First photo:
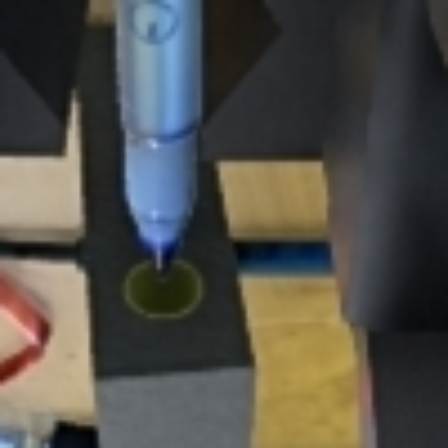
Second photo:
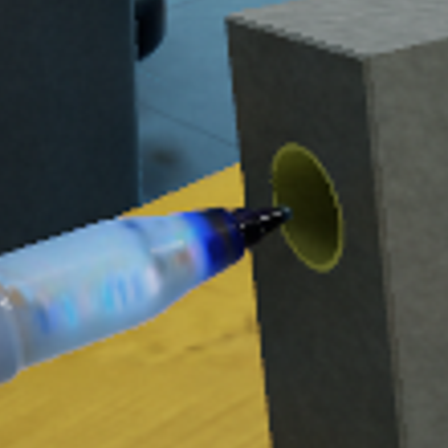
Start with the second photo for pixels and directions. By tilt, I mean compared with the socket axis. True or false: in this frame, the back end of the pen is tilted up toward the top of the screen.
False
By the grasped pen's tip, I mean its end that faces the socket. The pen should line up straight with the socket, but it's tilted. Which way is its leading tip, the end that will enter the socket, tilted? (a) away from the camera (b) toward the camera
b
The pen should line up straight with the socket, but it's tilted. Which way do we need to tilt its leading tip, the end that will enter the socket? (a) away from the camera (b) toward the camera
a
